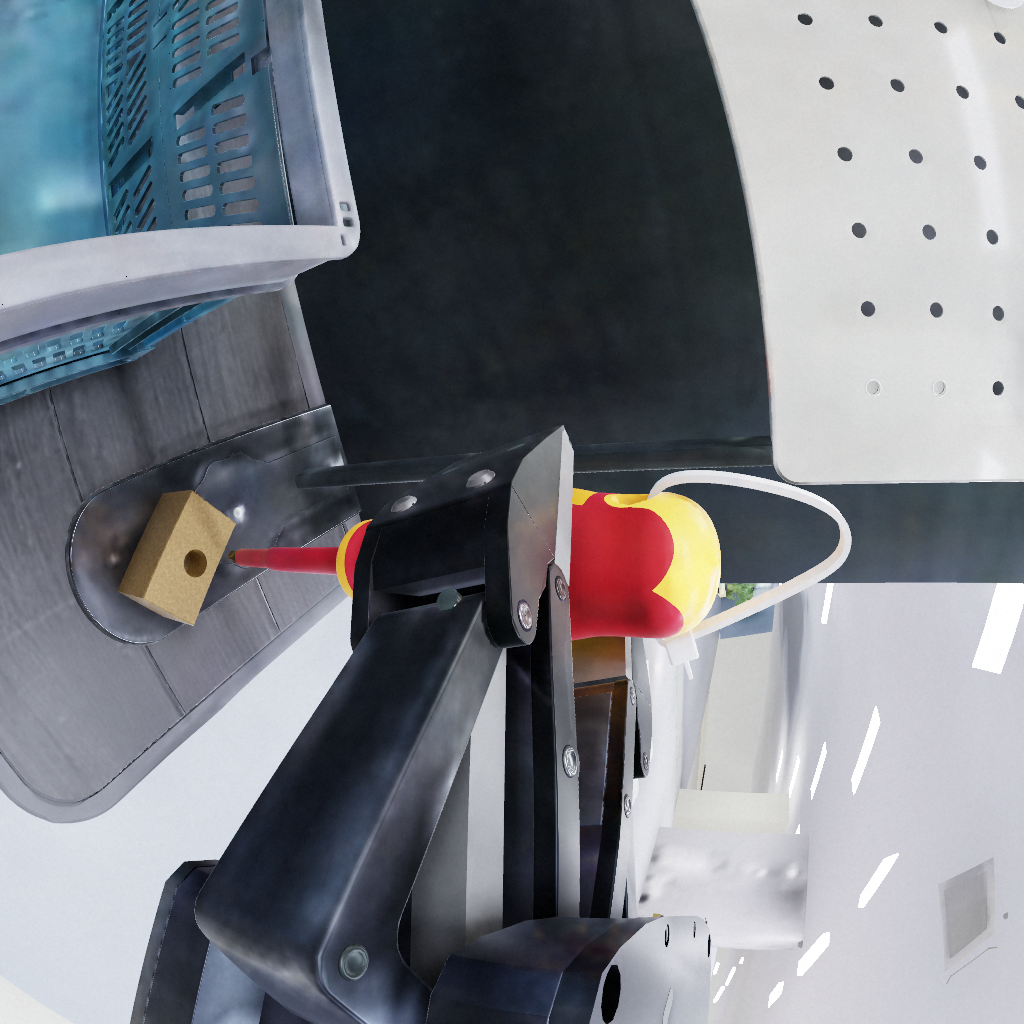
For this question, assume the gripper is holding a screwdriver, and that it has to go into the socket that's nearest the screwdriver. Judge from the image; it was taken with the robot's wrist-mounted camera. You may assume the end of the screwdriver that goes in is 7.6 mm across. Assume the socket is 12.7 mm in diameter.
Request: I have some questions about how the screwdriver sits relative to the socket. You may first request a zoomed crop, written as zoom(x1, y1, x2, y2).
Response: zoom(180, 510, 290, 620)
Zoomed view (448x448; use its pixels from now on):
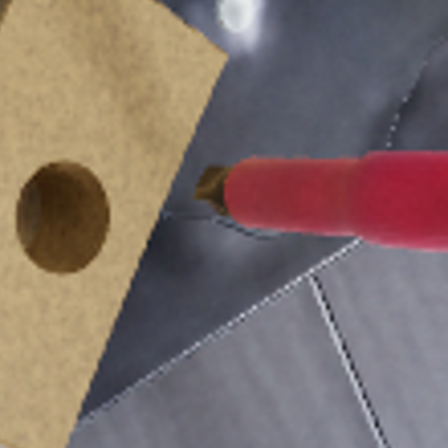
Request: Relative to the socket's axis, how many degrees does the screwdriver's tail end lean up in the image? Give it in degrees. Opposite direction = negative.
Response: 0
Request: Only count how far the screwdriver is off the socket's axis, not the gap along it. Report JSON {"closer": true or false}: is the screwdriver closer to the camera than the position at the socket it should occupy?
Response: {"closer": false}
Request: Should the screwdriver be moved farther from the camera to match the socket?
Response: No
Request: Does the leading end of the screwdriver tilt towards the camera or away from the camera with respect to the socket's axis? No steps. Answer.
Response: away
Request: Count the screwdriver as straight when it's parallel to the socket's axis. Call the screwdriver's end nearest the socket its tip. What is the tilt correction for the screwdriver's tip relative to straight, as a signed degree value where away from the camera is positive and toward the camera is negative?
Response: -11°
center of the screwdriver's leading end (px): [199, 190]
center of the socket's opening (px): [63, 217]
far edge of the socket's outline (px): [110, 221]
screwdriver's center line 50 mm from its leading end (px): [398, 202]
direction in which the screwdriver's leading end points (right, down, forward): [-0.81, 0.05, 0.58]
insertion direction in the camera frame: [-0.91, 0.02, 0.42]
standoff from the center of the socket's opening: 5.0 mm
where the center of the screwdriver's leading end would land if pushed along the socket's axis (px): [176, 188]
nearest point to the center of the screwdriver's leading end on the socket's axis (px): [84, 219]
